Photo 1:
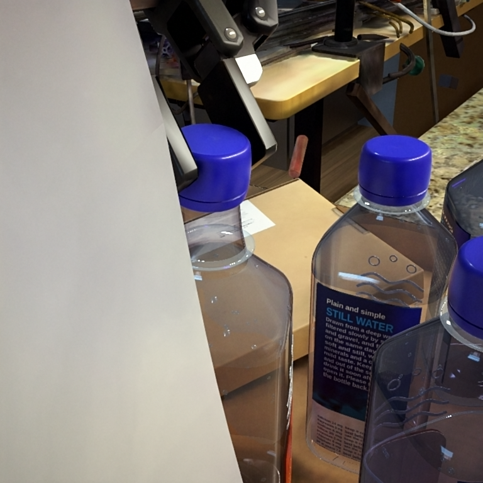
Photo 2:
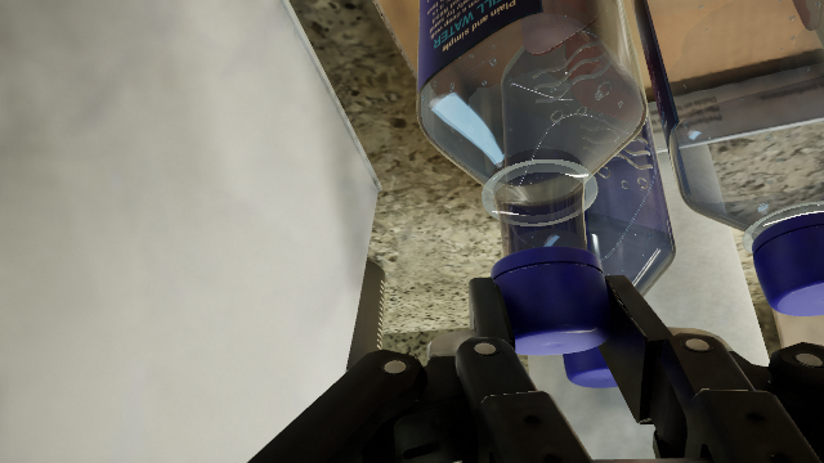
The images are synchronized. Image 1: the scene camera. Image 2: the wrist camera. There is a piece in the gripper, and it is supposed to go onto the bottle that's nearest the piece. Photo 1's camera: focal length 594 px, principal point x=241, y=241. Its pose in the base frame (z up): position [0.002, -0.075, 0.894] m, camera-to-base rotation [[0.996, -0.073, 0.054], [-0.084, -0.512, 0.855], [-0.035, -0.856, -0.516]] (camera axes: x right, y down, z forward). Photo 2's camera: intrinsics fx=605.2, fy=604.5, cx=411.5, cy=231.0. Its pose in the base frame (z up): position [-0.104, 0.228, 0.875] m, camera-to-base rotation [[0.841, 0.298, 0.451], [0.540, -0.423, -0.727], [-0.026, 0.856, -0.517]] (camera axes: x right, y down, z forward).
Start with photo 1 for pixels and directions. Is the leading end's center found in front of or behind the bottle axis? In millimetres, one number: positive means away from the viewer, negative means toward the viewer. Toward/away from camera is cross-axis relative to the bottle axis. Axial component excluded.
0
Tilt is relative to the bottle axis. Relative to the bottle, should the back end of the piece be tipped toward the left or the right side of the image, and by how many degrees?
Toward the left side, 6 degrees
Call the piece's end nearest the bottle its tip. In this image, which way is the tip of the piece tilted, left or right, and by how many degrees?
Left, 6 degrees
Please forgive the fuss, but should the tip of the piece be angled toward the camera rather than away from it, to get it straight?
Yes
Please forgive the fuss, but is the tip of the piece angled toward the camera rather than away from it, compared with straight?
No
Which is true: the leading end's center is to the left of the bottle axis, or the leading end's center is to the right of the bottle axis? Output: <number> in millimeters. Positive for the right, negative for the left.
-1
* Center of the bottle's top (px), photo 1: x=209, y=203
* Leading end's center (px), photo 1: x=207, y=192
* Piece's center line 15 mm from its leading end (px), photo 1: x=209, y=156
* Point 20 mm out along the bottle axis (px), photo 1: x=206, y=153
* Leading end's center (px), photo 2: x=543, y=265
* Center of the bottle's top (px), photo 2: x=544, y=250
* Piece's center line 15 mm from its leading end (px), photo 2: x=550, y=318
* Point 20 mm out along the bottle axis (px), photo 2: x=551, y=317
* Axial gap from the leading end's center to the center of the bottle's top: 5 mm
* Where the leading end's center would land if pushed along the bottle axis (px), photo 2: x=542, y=250
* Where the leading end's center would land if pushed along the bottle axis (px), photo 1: x=208, y=203
